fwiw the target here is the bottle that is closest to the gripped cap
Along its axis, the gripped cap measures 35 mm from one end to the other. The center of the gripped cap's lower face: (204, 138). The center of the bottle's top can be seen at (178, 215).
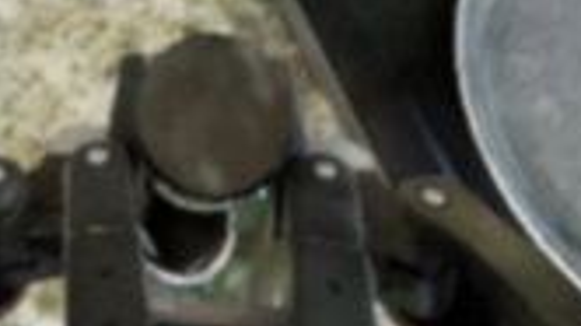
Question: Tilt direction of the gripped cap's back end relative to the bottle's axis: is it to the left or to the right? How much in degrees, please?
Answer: right, 3°
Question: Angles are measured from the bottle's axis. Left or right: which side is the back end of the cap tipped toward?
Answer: Right
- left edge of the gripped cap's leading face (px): (138, 138)
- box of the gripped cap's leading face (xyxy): [139, 71, 270, 210]
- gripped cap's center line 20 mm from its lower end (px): (209, 124)
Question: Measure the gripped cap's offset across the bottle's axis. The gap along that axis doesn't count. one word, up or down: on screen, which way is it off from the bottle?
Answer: up
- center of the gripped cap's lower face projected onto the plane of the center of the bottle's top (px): (205, 155)
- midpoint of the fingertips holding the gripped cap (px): (203, 88)
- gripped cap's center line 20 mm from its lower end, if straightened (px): (203, 122)
